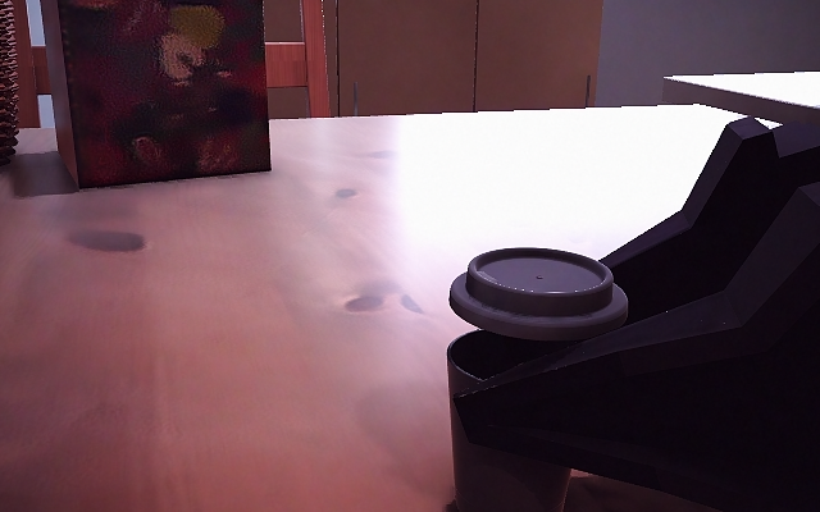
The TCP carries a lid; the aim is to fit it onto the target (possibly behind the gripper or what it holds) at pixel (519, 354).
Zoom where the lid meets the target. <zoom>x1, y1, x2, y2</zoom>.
<zoom>410, 150, 750, 490</zoom>
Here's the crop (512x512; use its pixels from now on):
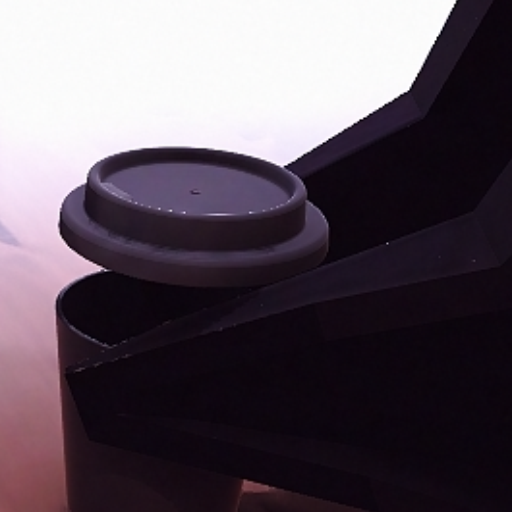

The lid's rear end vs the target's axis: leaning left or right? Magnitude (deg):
1° right

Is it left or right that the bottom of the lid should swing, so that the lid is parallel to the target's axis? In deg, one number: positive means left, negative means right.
-1

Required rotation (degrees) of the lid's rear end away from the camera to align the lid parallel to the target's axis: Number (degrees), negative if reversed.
0

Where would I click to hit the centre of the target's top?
[164, 307]

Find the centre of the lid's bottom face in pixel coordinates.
[191, 233]

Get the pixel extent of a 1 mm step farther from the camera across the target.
3.0

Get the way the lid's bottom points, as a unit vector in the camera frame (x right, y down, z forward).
[-0.03, 0.95, 0.32]

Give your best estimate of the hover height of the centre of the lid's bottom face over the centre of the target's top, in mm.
12

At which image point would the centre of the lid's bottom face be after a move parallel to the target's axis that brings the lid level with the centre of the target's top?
[186, 310]

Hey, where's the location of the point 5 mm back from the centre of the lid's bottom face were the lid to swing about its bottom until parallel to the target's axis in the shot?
[193, 199]
